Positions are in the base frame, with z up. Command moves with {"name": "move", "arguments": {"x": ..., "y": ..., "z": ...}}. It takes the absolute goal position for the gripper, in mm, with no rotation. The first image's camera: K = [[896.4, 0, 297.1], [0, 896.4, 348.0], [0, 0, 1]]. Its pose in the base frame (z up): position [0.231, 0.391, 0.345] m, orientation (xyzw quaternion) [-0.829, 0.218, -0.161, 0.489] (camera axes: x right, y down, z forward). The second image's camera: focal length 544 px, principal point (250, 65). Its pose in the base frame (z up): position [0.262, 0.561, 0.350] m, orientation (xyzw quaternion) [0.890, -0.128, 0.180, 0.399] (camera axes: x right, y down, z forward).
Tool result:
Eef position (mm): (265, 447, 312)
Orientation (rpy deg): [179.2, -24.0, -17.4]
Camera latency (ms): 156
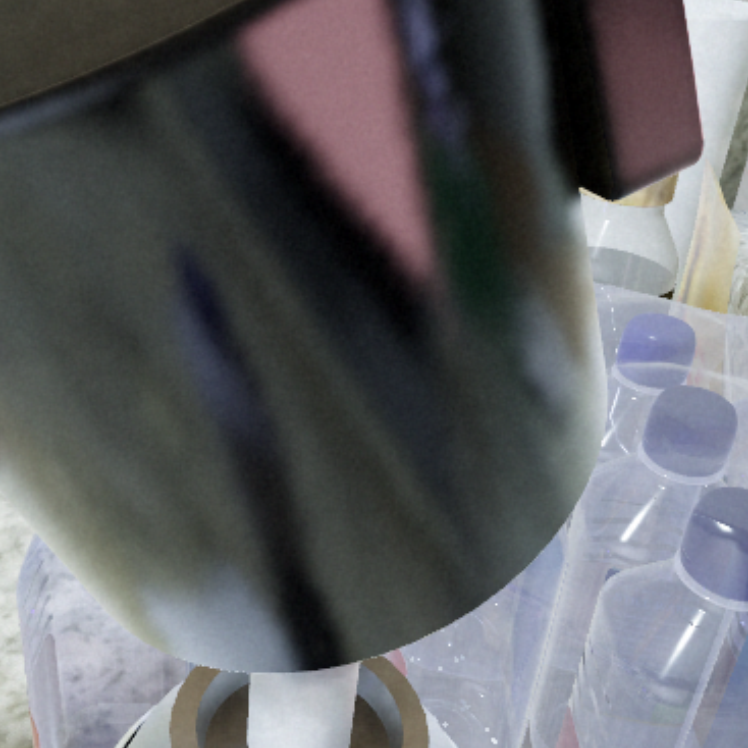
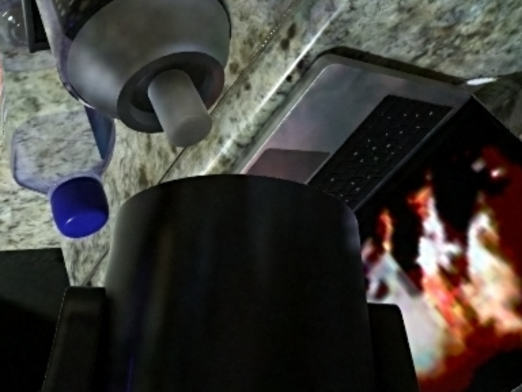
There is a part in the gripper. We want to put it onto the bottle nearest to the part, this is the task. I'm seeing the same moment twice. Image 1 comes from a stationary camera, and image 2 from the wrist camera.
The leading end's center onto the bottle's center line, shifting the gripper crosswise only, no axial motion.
{"name": "move", "arguments": {"x": 265, "y": 447, "z": 312}}
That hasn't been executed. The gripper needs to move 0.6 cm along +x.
{"name": "move", "arguments": {"x": 271, "y": 447, "z": 312}}
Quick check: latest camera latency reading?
156 ms
